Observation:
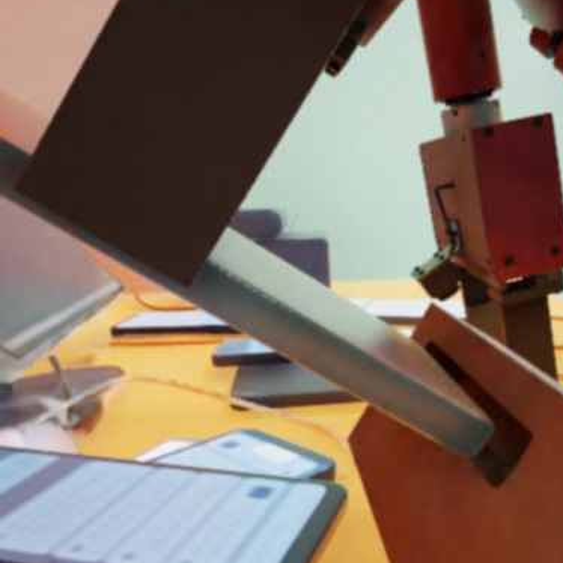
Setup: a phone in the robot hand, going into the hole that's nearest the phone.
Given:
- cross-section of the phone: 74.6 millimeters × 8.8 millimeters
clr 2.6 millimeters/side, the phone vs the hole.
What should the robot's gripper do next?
It's lined up and straight, so guide it straight in.
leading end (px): [447, 394]
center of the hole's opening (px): [456, 399]
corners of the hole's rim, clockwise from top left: [430, 339], [534, 435], [496, 494], [407, 376]
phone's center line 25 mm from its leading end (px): [366, 346]
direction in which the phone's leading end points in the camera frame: [0.82, 0.50, 0.27]
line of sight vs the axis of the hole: 65°
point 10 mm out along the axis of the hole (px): [424, 381]
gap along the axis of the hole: 2.8 mm
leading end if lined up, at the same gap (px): [447, 394]
